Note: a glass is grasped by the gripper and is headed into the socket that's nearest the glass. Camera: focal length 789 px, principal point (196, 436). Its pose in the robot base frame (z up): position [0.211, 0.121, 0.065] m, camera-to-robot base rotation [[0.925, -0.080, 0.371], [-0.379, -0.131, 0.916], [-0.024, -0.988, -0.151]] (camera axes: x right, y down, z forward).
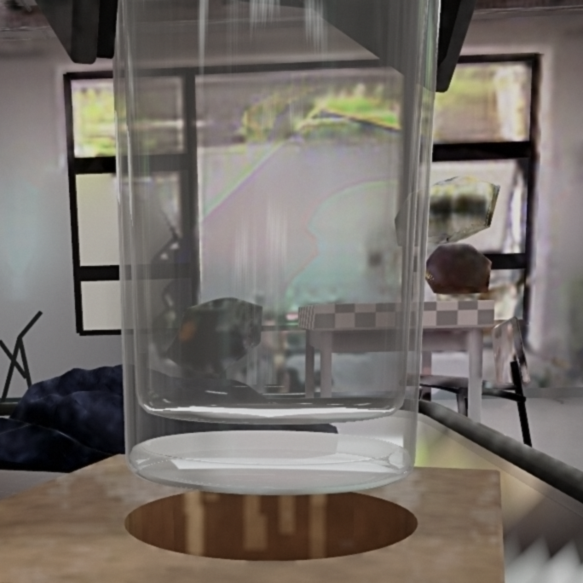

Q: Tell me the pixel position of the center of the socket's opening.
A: (268, 516)
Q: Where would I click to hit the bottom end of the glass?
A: (267, 471)
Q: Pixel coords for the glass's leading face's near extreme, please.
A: (268, 498)
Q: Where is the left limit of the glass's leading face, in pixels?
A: (129, 469)
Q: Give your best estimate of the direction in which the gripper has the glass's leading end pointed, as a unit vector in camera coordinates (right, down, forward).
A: [0.00, 0.99, 0.12]
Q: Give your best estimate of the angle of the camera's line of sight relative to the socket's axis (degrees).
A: 75°
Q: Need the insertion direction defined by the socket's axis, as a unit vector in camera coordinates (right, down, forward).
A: [0.02, 0.99, 0.15]
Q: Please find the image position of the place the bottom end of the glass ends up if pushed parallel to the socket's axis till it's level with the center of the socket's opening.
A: (268, 516)
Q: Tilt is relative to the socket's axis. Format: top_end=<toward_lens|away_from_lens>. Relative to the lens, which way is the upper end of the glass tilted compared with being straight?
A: top_end=away_from_lens
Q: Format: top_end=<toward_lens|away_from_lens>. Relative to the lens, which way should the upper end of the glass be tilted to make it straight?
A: top_end=toward_lens
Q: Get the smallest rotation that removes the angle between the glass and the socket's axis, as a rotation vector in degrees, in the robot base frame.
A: [1, -2, 0]
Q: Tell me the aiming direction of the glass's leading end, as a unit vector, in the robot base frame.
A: [-0.04, -0.02, -1.00]
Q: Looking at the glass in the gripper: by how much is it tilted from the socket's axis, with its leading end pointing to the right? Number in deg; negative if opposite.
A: -1
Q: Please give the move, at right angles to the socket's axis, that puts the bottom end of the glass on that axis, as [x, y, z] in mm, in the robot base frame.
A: [0.1, 0.1, 0.0]
